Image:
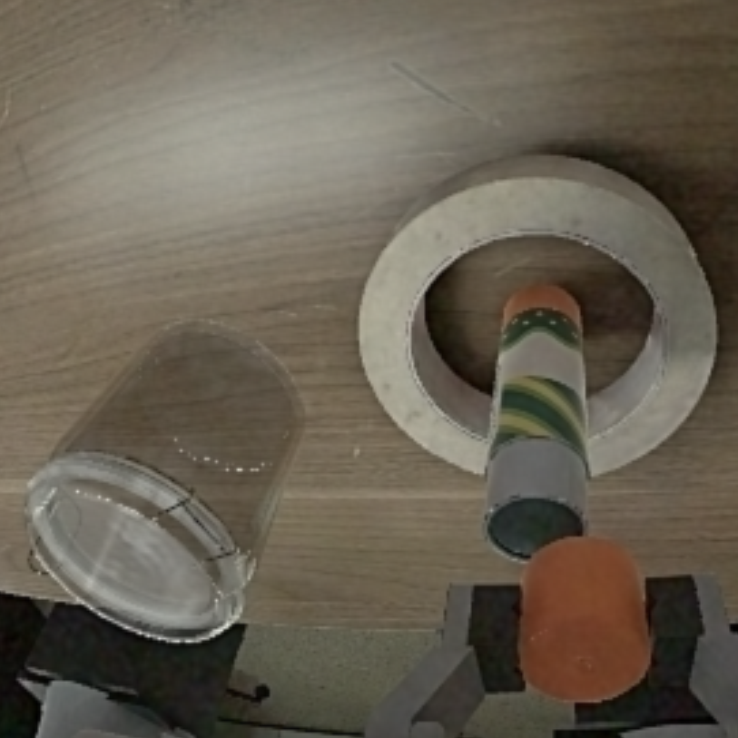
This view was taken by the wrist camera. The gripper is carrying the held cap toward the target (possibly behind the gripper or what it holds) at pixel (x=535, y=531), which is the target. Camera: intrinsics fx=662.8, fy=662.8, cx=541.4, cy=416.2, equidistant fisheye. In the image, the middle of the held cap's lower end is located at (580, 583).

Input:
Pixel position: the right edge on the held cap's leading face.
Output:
(640, 582)
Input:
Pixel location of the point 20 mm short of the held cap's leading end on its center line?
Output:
(583, 648)
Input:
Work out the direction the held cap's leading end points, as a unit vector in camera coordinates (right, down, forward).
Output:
[0.02, -0.45, 0.89]
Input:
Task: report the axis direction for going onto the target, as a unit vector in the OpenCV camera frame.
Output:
[0.02, -0.62, 0.78]
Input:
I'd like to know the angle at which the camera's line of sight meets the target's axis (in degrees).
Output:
48.4°
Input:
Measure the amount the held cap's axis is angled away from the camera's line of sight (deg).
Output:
41.4°
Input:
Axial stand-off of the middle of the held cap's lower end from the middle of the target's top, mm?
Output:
11 mm
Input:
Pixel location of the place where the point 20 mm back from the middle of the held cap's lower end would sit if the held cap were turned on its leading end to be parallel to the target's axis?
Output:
(582, 659)
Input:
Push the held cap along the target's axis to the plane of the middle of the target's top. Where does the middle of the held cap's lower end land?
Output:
(579, 545)
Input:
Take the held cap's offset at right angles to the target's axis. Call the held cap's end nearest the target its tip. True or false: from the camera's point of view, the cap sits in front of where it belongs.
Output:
False
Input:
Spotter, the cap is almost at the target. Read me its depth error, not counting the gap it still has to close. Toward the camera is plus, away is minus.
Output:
-5 mm
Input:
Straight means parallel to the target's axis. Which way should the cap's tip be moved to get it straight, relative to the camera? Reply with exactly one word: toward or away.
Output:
toward
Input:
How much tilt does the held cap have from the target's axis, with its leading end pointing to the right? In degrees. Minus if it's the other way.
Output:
0.0
